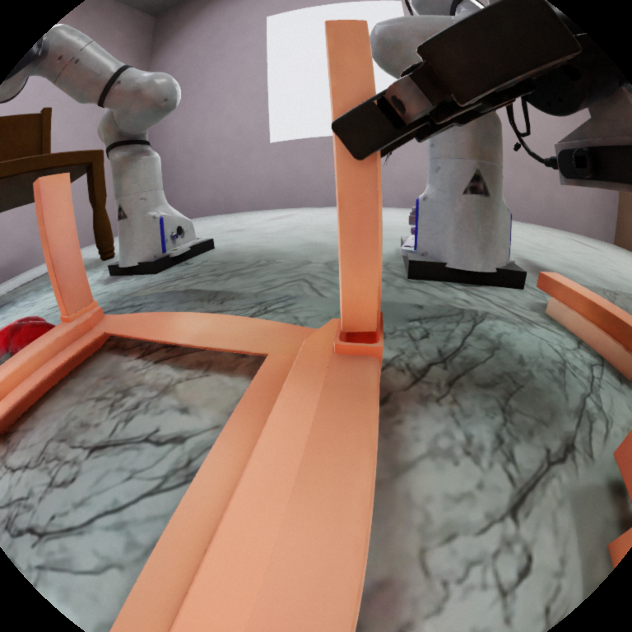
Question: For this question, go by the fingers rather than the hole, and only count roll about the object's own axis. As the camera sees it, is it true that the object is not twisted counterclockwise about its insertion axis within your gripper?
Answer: No
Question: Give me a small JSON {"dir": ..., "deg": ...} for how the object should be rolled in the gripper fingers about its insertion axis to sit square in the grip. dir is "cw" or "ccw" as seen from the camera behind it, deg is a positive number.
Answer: {"dir": "cw", "deg": 8}
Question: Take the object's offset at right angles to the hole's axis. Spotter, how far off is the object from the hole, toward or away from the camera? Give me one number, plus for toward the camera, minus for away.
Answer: -10 mm
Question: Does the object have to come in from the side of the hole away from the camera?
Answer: Yes
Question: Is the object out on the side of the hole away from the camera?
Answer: Yes
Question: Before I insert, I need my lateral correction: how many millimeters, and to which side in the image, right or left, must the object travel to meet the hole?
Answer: 2 mm, right
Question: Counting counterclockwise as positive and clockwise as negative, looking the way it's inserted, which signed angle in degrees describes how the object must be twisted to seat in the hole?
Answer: -8°
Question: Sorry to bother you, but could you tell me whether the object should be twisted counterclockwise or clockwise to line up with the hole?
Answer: Clockwise
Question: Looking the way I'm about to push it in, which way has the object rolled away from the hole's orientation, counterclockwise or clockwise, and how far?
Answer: Counterclockwise, 8°.
